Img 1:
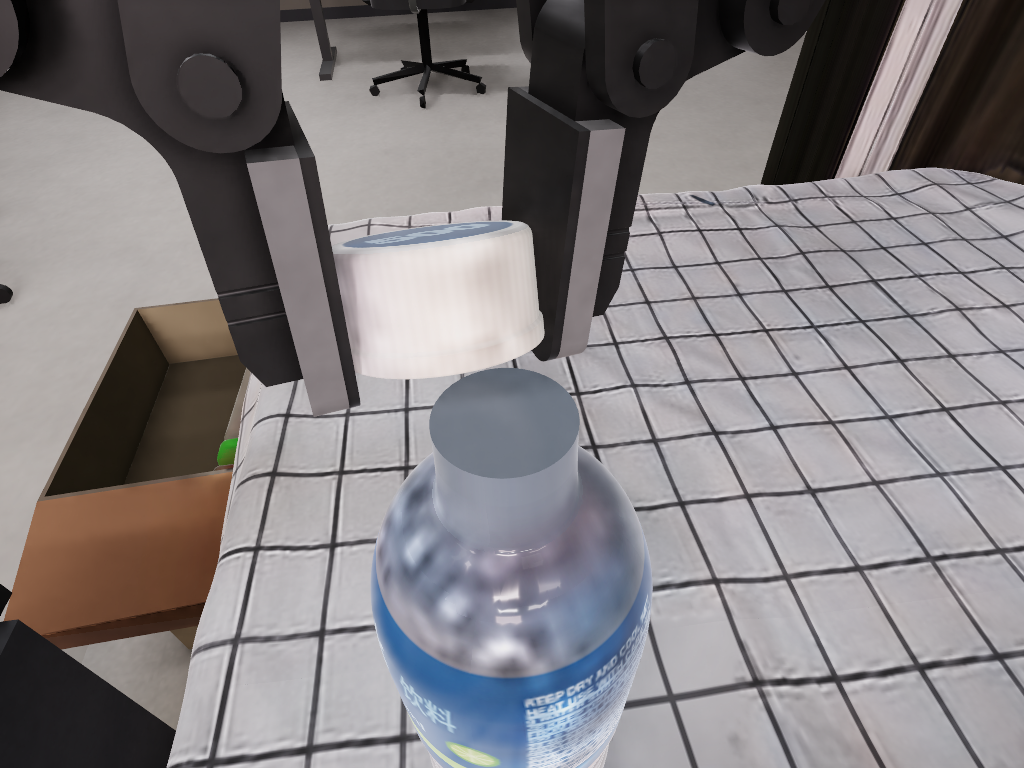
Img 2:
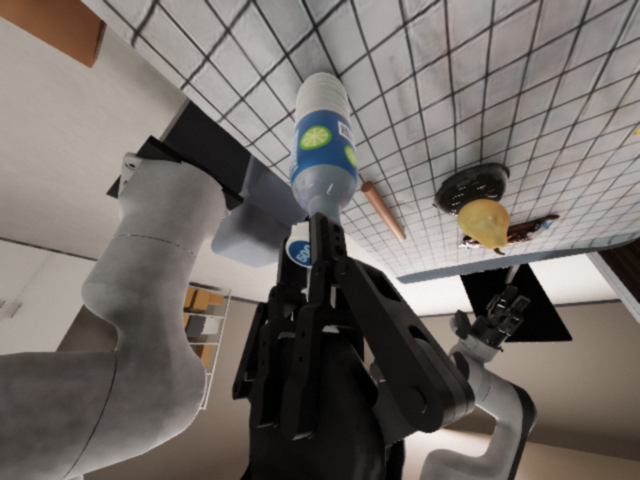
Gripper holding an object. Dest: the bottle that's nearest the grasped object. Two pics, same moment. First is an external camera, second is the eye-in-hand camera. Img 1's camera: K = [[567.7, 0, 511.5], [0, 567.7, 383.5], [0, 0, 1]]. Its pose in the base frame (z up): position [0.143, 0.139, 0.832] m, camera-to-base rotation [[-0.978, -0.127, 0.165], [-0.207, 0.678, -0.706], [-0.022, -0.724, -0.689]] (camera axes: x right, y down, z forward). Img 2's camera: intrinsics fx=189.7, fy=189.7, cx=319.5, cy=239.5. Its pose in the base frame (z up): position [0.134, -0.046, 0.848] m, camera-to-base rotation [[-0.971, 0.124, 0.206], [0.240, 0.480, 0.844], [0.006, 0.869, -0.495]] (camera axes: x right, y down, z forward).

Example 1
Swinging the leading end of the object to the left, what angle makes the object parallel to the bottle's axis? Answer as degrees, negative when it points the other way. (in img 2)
14
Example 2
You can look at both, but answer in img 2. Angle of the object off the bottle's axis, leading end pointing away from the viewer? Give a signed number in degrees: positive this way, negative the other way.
18
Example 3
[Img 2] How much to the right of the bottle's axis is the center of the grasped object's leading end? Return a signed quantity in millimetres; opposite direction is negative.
-10.0
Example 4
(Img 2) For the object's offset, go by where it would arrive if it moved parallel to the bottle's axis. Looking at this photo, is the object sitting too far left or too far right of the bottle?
It's sitting too far left.
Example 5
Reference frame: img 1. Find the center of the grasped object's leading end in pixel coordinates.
[445, 344]
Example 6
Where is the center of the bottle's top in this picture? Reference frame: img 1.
[504, 417]
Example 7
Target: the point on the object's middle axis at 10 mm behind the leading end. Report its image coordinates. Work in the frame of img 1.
[436, 281]
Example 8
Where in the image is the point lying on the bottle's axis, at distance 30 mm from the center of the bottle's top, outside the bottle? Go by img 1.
[496, 260]
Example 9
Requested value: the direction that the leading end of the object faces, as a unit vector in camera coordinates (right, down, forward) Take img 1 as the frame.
[0.11, 0.93, 0.35]
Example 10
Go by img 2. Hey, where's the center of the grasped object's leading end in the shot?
[312, 238]
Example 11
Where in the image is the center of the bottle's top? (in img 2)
[324, 225]
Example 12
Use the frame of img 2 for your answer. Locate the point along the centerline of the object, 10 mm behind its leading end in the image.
[308, 247]
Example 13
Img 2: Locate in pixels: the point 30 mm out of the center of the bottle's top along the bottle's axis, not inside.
[325, 259]
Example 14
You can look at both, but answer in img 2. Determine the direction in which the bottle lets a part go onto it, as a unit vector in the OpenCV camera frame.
[-0.01, -0.87, 0.50]
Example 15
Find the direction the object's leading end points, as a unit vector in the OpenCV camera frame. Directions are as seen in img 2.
[0.24, -0.65, 0.72]
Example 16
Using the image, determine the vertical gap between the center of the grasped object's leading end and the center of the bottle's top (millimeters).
12.3 mm
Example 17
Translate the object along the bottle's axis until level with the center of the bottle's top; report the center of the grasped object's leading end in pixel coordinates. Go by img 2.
[312, 224]
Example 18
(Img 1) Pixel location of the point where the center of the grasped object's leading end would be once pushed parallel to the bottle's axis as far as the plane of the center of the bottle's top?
[453, 399]
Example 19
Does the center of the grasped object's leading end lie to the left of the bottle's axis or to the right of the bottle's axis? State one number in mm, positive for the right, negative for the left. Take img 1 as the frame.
-8.3
